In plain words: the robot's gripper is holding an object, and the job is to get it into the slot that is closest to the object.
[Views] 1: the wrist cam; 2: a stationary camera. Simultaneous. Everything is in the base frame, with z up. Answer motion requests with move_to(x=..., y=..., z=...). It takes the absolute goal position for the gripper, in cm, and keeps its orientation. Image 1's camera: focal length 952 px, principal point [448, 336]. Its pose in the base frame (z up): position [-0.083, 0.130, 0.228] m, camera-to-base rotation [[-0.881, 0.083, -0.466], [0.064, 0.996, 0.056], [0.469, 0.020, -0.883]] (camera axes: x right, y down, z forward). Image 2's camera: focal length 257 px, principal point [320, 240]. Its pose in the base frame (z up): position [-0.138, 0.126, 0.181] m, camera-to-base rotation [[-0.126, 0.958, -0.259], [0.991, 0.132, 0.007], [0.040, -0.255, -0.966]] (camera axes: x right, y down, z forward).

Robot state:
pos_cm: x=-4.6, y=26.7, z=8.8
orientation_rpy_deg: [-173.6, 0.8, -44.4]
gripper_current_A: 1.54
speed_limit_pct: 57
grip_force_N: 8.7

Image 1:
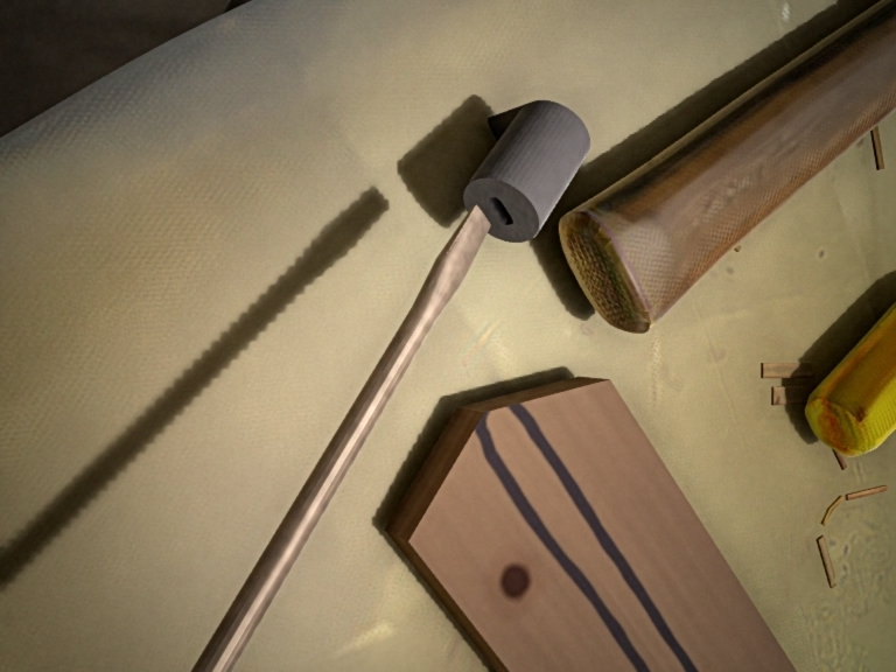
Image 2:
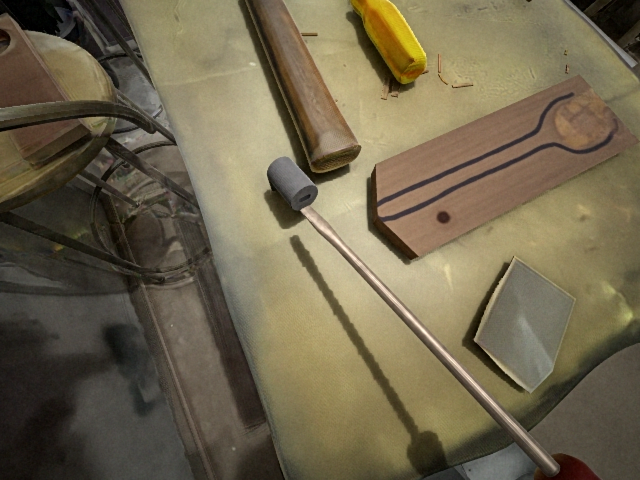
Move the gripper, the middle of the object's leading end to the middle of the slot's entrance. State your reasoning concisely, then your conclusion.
Now at x=-4.6, y=26.7, z=8.8
Move by x=-1.0, y=-0.1, z=-0.7
x: -4.6 - 1.0 = -5.6
y: 26.7 - 0.1 = 26.6
z: 8.8 - 0.7 = 8.1
=> move_to(x=-5.6, y=26.6, z=8.1)
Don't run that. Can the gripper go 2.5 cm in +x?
move_to(x=-2.1, y=26.7, z=8.8)
